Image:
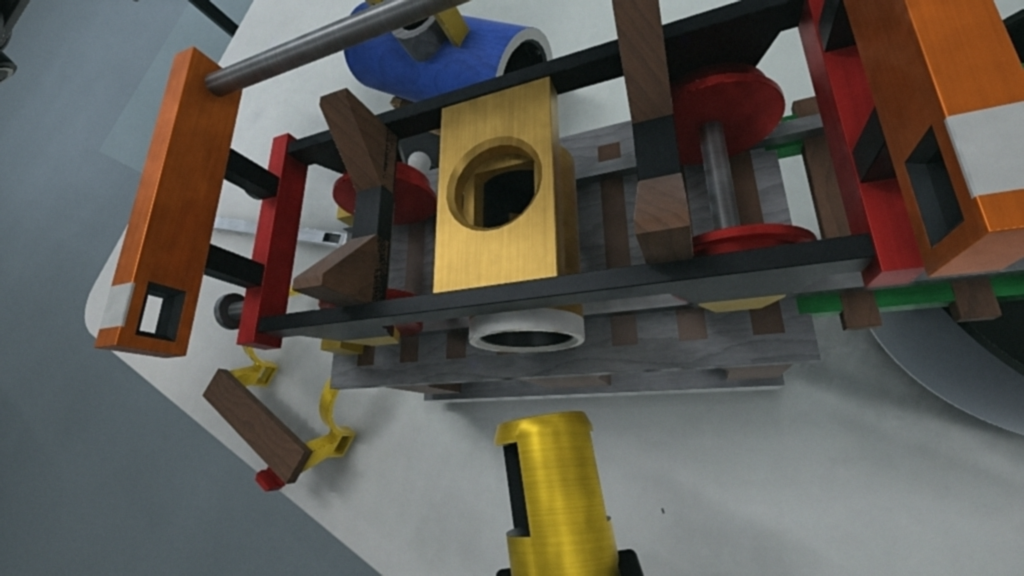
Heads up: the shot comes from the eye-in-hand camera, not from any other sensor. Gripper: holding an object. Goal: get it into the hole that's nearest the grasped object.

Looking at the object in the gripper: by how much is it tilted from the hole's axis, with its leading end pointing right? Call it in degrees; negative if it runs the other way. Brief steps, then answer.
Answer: Leading end at x=540, y=418
30 mm back along its center line: x=557, y=519
If it were straight, that would be at x=544, y=519
The difference has a component of 13.2 px right
At about 3.28 px/mm, that's 13.2 / 3.28 = 4.0 mm
Its rear end leans asin(4.0 / 30) = 8° that way, so its leading end points left
Final answer: -8

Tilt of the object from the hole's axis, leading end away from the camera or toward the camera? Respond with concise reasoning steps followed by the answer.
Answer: Leading end at x=540, y=418
30 mm back along its center line: x=557, y=519
If it were straight, that would be at x=544, y=519
The difference has a component of 0.8 px toward the camera
At about 0.6 px/mm, that's 0.8 / 0.6 = 1.3 mm
Its rear end leans asin(1.3 / 30) = 2° that way, so its leading end points away from the camera
Final answer: away

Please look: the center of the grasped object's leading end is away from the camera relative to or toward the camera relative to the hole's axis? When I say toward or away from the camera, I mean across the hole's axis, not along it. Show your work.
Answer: Leading end at x=540, y=418, hole at x=526, y=341
Gap along the axis ≈ 26.6 mm
Pushed straight in, it lands at x=538, y=338
Its miss has a component of 2.9 px toward the camera
Scale that way ≈ 0.54 px/mm
Offset = 2.9 / 0.54 = 5.4 mm
Final answer: toward
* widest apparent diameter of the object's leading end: 91 px
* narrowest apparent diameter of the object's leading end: 7 px
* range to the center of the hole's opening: 16.5 cm
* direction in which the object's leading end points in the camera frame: [-0.15, -0.93, 0.34]
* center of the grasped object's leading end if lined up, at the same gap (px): x=528, y=419
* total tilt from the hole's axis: 8°
